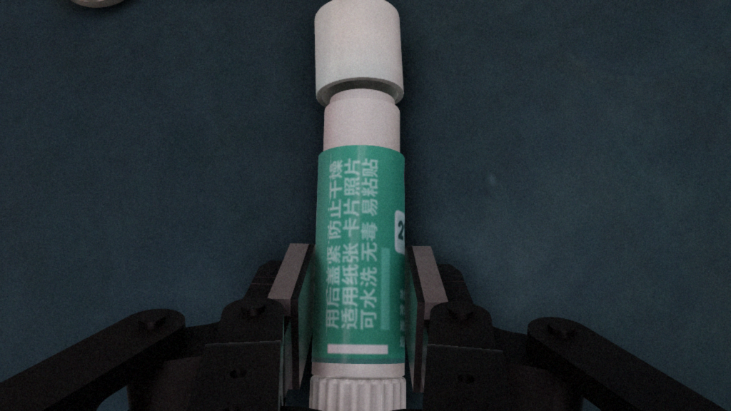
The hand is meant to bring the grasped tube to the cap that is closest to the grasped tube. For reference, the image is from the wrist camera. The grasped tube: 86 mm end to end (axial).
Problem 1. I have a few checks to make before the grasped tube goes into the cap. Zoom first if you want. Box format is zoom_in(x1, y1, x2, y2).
zoom_in(200, 40, 520, 360)
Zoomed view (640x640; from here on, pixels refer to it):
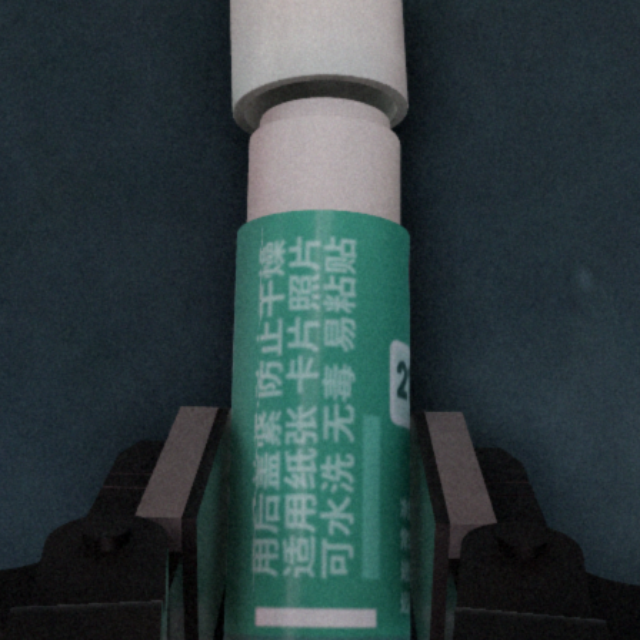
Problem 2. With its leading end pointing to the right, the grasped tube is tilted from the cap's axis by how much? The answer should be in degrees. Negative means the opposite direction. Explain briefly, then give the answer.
Leading end at (325, 123)
50 mm back along its center line: (319, 474)
If it were straight, that would be at (339, 474)
The difference has a component of 19.9 px to the left
At about 7.53 px/mm, that's 19.9 / 7.53 = 2.6 mm
Its rear end leans asin(2.6 / 50) = 3° that way, so its leading end points to the right
So: 3
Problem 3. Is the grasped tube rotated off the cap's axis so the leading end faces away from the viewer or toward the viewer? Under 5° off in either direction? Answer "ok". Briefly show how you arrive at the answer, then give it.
Leading end at (325, 123)
50 mm back along its center line: (319, 474)
If it were straight, that would be at (339, 474)
The difference has a component of 0.2 px away from the viewer
At about 0.81 px/mm, that's 0.2 / 0.81 = 0.2 mm
Its rear end leans asin(0.2 / 50) = 0° that way
So: ok
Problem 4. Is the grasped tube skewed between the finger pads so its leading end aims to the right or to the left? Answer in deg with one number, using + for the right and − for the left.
0
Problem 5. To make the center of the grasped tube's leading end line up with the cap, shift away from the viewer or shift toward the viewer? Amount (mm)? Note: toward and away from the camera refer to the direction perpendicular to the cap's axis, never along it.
0.0 mm
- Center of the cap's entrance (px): (320, 113)
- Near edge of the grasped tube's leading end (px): (324, 96)
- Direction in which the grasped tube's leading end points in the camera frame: [0.01, -0.97, 0.22]
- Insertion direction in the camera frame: [-0.04, -0.97, 0.23]
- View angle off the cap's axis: 66°
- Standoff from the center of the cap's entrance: 1.6 mm
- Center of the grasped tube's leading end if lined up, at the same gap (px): (320, 124)
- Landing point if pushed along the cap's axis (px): (324, 113)
